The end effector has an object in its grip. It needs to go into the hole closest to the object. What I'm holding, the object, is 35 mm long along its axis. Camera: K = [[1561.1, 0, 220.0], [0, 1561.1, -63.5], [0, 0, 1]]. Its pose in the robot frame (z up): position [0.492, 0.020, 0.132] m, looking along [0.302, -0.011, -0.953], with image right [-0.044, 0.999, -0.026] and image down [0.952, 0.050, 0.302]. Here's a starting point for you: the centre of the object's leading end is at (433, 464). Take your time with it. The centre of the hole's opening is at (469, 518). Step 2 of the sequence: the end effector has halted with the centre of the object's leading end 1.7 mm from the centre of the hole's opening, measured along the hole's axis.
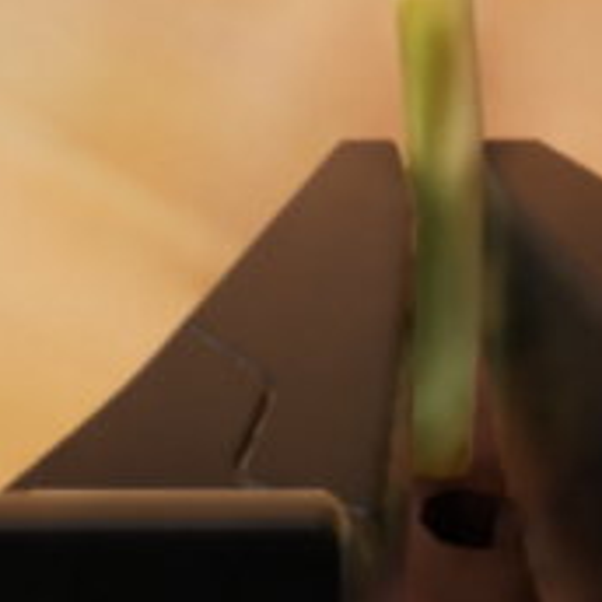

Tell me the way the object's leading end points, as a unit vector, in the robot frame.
[0.98, 0.06, 0.21]
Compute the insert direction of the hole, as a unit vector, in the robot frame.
[1.00, 0.00, 0.00]
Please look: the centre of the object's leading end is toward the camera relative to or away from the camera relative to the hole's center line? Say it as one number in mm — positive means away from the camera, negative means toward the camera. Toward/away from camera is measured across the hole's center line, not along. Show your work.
Leading end at (433, 464), hole at (469, 518)
Gap along the axis ≈ 1.7 mm
Pushed straight in, it lands at (431, 484)
Its miss has a component of 26.8 px away from the camera
Scale that way ≈ 9.24 px/mm
Offset = 26.8 / 9.24 = 2.9 mm
=> 2.9
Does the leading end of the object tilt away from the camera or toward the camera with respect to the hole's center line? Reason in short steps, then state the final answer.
If it were straight, the object would be seen about 55° from end-on
It's seen about 66° from end-on
Its back end leans 66 - 55 = 11° away from the camera, so its leading end points toward the camera
=> Toward
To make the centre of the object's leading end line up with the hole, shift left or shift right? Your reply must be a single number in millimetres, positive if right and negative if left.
2.8
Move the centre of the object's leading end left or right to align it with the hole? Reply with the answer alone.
Right
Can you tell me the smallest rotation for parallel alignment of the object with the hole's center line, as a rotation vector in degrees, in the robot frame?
[0, 12, -4]
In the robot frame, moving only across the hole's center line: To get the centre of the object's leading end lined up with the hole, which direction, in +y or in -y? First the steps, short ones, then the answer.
Move right ≈ 2.8 mm, along [0.00, 0.98, 0.18]
Move away from the camera ≈ -2.9 mm, along [0.00, 0.18, -0.98]
y: 2.8 × 0.98 + -2.9 × 0.18 = 2.2 mm
=> +y
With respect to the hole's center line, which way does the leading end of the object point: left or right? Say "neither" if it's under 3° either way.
Right
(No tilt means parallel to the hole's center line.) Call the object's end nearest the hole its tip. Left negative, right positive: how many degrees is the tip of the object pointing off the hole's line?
6°
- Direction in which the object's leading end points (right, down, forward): [0.01, 1.00, 0.09]
